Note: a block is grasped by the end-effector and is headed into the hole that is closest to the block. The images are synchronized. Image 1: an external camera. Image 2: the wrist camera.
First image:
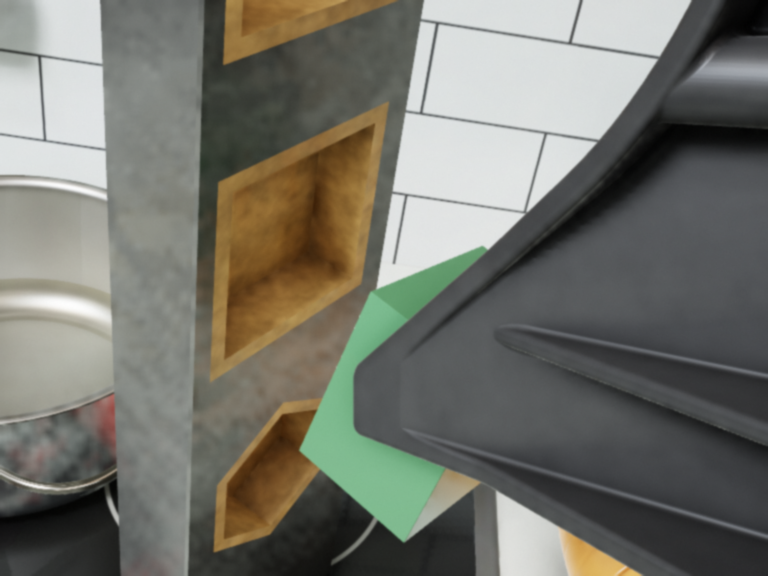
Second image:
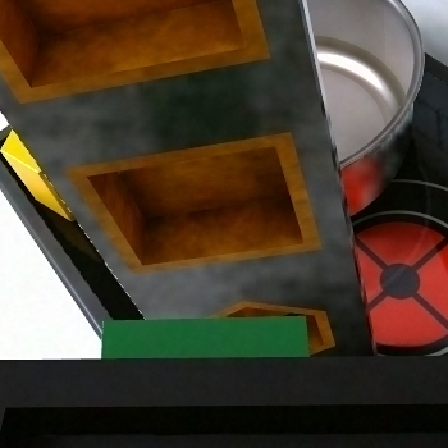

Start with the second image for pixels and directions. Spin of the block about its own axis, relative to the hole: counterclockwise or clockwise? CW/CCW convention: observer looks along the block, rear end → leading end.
Clockwise

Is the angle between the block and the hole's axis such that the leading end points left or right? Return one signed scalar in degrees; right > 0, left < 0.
0

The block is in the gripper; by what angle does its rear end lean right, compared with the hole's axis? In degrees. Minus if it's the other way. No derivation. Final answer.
0

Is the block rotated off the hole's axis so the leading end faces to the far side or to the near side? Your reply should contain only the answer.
Near side

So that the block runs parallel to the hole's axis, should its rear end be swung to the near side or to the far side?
Near side

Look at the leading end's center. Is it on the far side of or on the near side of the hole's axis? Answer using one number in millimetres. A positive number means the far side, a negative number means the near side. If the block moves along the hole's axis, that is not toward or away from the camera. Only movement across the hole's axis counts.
9
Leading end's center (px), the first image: (393, 344)
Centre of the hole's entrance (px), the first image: (300, 240)
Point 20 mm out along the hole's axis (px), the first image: (379, 287)
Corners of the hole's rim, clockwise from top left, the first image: (232, 192), (375, 122), (352, 277), (224, 360)
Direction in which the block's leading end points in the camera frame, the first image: [-0.74, -0.57, 0.36]
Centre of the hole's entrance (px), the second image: (202, 212)
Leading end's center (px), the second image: (206, 346)
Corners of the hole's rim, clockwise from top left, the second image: (86, 176), (275, 146), (304, 243), (142, 265)
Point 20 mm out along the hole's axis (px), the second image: (203, 296)
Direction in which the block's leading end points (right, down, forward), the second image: [-0.01, -0.82, 0.57]
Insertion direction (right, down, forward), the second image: [0.00, -0.74, 0.67]
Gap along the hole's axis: 27 mm
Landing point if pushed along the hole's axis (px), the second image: (203, 234)
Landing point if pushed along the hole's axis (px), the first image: (290, 280)

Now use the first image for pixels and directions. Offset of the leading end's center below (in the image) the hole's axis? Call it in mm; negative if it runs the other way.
8
